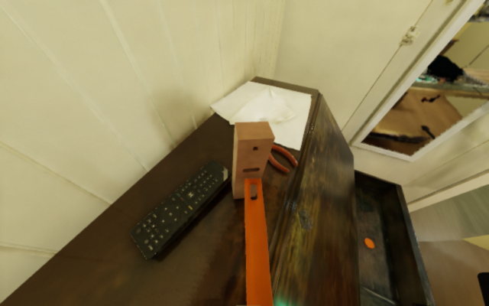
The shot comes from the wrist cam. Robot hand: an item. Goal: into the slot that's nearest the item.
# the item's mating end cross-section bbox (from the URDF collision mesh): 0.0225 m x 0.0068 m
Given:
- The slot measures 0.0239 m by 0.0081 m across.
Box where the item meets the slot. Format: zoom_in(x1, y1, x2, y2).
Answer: zoom_in(220, 150, 320, 250)
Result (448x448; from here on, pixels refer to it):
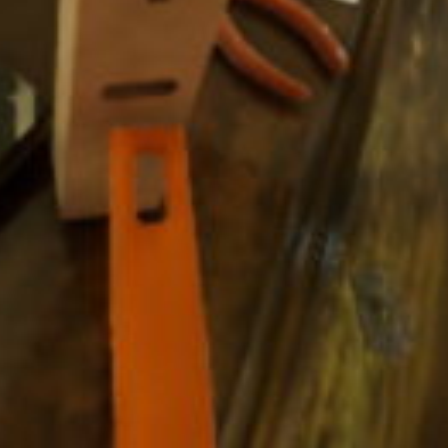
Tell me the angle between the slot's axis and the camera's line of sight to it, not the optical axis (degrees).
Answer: 57
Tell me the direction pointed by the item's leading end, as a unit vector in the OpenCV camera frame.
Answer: [-0.01, -0.69, 0.73]
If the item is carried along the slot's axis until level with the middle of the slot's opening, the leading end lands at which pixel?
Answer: [140, 106]
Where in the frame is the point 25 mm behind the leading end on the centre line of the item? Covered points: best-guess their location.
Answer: [151, 205]
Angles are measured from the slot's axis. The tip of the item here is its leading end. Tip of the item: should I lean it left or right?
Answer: Left.
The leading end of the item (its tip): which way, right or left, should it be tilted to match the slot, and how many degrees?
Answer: Left, 7°
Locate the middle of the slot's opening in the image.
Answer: [138, 90]
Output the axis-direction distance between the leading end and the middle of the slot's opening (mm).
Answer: 9
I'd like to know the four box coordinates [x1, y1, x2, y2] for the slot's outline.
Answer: [99, 80, 177, 100]
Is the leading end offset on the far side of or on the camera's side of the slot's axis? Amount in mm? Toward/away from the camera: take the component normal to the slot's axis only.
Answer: 9 mm to the far side
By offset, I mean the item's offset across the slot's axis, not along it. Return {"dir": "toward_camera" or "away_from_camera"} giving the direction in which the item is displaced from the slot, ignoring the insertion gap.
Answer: {"dir": "away_from_camera"}
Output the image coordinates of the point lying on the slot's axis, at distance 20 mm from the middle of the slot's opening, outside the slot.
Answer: [152, 149]
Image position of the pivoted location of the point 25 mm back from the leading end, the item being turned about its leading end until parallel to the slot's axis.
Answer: [164, 208]
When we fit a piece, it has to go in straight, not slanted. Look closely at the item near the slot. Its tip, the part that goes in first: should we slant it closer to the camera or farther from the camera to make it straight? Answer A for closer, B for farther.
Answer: A
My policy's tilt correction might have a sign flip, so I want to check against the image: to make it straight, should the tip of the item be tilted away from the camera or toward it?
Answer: The tip should be tilted toward the camera.
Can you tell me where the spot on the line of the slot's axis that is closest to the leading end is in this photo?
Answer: [144, 114]
